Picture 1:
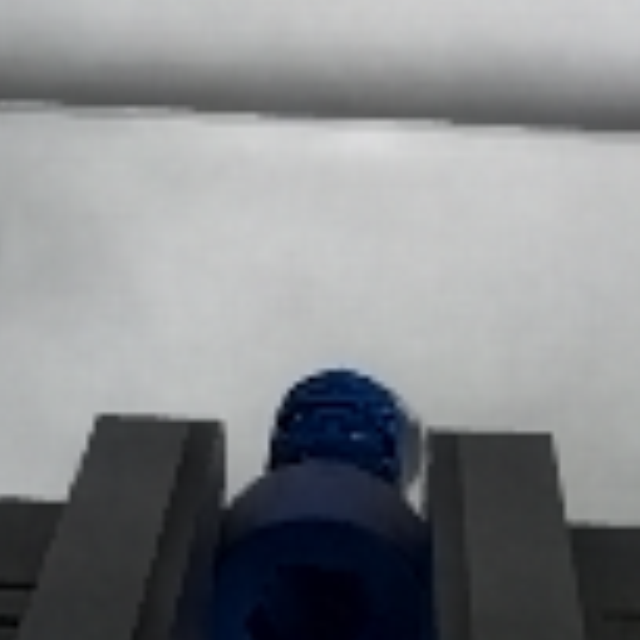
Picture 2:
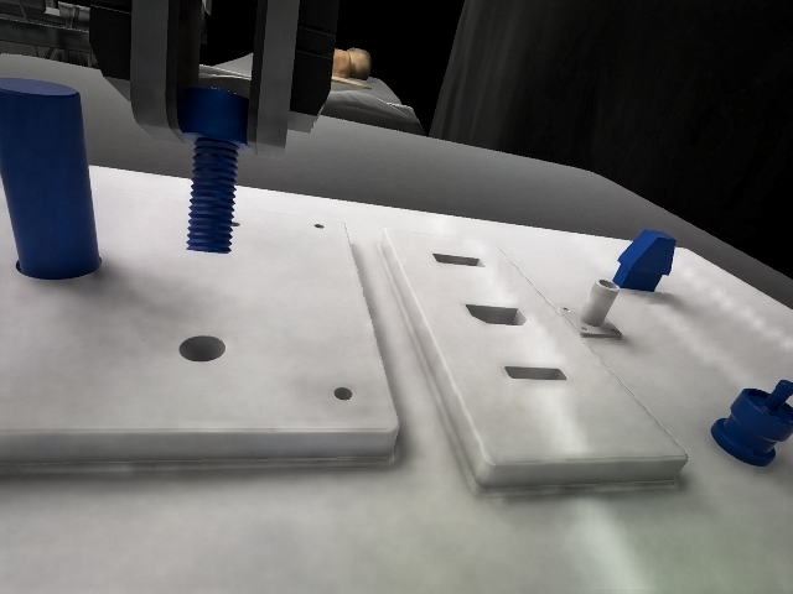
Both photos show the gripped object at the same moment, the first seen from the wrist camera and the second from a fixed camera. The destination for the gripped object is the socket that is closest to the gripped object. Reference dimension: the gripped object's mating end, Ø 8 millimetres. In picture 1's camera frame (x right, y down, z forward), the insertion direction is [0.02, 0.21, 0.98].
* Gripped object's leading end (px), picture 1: (338, 429)
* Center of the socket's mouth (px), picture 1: (358, 447)
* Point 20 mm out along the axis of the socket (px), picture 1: (354, 433)
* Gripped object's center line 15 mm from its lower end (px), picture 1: (326, 526)
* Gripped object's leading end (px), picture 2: (208, 251)
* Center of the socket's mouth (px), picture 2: (202, 347)
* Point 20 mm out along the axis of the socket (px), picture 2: (203, 264)
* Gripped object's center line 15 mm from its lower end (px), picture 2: (215, 171)
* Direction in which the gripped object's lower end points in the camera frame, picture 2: [-0.12, 0.99, 0.09]
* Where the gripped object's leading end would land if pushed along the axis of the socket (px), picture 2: (207, 348)
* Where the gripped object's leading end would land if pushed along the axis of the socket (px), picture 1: (344, 445)
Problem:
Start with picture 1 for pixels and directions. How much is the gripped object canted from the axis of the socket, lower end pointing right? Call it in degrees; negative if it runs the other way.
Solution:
2
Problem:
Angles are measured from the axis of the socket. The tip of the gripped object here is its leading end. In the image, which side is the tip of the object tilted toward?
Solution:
Right
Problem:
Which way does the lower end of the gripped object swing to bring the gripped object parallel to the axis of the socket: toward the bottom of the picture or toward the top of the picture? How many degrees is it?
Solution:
Down, 24°
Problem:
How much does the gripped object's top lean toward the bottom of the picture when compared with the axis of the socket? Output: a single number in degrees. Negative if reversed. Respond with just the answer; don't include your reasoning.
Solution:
24
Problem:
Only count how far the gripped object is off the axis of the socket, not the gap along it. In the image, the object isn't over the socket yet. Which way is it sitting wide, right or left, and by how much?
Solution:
Left, 1.0 mm
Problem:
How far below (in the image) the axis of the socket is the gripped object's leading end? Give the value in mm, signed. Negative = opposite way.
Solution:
-0.1
